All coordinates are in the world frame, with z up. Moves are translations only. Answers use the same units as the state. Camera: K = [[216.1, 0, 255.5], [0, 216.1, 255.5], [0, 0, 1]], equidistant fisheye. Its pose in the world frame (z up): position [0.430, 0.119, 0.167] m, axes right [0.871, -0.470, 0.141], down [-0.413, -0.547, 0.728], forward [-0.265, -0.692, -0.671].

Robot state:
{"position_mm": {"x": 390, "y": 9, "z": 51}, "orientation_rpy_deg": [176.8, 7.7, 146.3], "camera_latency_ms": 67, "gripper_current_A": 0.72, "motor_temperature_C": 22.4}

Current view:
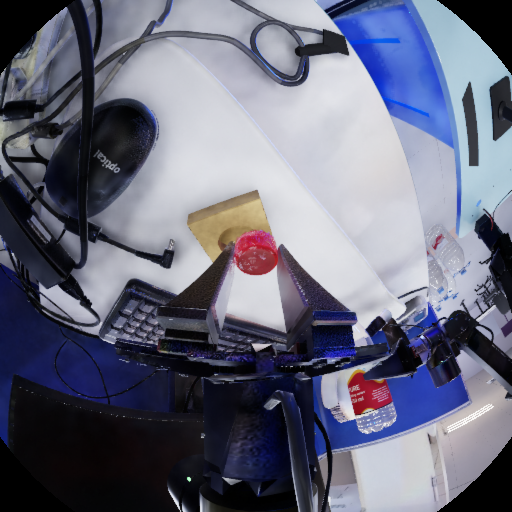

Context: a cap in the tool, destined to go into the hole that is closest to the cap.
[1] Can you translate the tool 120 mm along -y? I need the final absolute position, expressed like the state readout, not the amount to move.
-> {"x": 390, "y": -111, "z": 51}
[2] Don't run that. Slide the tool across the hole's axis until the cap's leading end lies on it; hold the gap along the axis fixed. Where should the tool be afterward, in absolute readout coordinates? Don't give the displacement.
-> {"x": 374, "y": 5, "z": 51}
